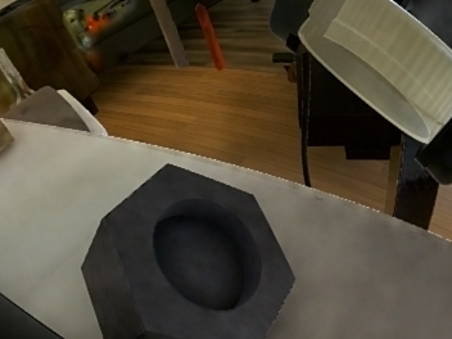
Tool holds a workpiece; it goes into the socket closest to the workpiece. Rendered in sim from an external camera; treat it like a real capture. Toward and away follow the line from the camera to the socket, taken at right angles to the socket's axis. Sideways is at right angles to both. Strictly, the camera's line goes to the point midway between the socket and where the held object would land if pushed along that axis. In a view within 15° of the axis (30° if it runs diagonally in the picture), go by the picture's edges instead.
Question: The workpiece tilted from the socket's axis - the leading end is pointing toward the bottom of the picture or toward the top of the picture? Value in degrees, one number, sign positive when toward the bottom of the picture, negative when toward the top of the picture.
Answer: +5
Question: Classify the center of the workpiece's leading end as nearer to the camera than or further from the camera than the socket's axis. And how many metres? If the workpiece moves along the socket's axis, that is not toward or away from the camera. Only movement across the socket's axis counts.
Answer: 0.007 m further
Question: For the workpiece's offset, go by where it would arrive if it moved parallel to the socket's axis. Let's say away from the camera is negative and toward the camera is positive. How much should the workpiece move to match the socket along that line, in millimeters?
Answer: +7 mm
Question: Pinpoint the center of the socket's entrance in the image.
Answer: (211, 250)
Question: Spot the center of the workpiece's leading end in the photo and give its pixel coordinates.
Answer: (369, 80)
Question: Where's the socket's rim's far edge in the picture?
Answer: (241, 221)
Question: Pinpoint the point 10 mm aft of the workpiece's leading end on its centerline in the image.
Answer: (402, 31)
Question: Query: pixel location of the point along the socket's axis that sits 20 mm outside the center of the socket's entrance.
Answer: (259, 203)
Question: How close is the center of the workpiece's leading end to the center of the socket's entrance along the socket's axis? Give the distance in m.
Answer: 0.050 m
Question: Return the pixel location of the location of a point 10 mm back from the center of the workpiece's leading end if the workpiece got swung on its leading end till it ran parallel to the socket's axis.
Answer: (406, 35)
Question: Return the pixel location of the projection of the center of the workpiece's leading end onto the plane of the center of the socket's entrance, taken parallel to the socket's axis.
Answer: (225, 234)
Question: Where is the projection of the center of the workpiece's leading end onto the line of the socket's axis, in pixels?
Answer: (364, 89)
